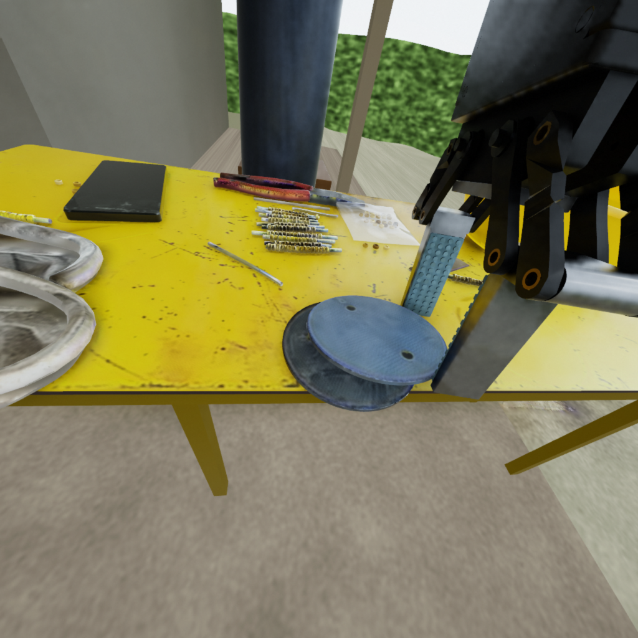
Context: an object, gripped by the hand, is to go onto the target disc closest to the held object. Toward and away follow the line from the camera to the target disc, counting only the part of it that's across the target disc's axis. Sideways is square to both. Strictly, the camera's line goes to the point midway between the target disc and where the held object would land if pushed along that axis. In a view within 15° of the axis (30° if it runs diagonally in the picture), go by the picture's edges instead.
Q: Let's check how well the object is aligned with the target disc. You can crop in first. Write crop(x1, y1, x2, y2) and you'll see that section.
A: crop(240, 230, 510, 500)
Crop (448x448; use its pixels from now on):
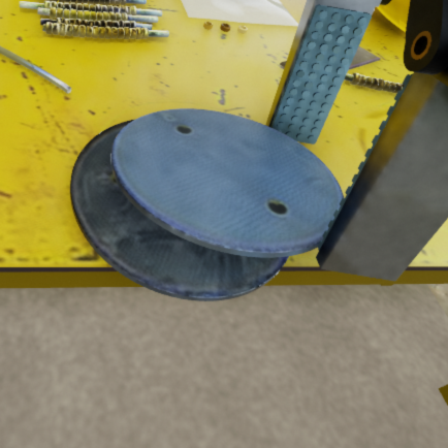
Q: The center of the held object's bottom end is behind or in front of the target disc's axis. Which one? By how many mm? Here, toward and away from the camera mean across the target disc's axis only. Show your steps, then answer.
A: Bottom at [223, 169], target disc at [184, 190]
Gap along the axis ≈ 9.5 mm
Pushed straight on, it lands at [216, 185]
Its miss has a component of 17.3 px away from the viewer
Scale that way ≈ 1.79 px/mm
Offset = 17.3 / 1.79 = 9.7 mm
Final answer: Behind, 9.7 mm
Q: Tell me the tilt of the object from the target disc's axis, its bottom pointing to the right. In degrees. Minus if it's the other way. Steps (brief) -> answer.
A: Bottom at [223, 169]
10 mm back along its center line: [230, 147]
If it were straight, that would be at [232, 150]
The difference has a component of 2.8 px to the left
At about 2.77 px/mm, that's 2.8 / 2.77 = 1.0 mm
Its top leans asin(1.0 / 10) = 6° that way, so its bottom points to the right
Final answer: 6
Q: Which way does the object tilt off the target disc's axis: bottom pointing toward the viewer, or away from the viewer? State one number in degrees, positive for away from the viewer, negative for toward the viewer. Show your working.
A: Bottom at [223, 169]
10 mm back along its center line: [230, 147]
If it were straight, that would be at [232, 150]
The difference has a component of 2.4 px away from the viewer
At about 1.69 px/mm, that's 2.4 / 1.69 = 1.4 mm
Its top leans asin(1.4 / 10) = 8° that way, so its bottom points toward the viewer
Final answer: -8
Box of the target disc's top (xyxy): [70, 116, 295, 297]
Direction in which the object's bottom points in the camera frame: [-0.13, 0.83, 0.55]
